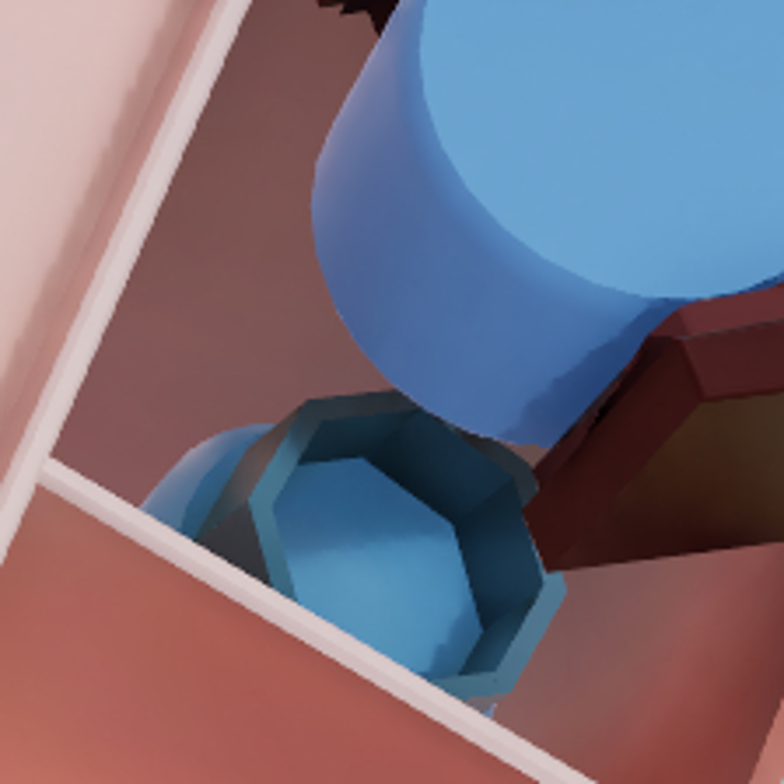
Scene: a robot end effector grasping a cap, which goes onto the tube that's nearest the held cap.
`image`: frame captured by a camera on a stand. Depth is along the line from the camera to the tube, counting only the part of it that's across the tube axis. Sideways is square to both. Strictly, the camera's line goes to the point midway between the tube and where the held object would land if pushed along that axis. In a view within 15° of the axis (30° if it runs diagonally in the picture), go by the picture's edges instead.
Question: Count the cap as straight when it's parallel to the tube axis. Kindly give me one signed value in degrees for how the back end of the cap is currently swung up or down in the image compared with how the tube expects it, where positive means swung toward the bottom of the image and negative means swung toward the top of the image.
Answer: -8°

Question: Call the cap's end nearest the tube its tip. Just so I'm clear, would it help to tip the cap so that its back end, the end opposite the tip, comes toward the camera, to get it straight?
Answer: No

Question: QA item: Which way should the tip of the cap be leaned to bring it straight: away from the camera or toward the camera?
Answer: The tip should be leaned 2° toward the camera.

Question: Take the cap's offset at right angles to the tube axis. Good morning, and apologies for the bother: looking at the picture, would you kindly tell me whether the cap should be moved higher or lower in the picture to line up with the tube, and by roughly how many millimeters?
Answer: Lower, by 9.2 mm

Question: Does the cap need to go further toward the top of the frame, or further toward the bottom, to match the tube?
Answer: Further toward the bottom

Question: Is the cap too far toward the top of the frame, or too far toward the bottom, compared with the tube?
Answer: Too far toward the top
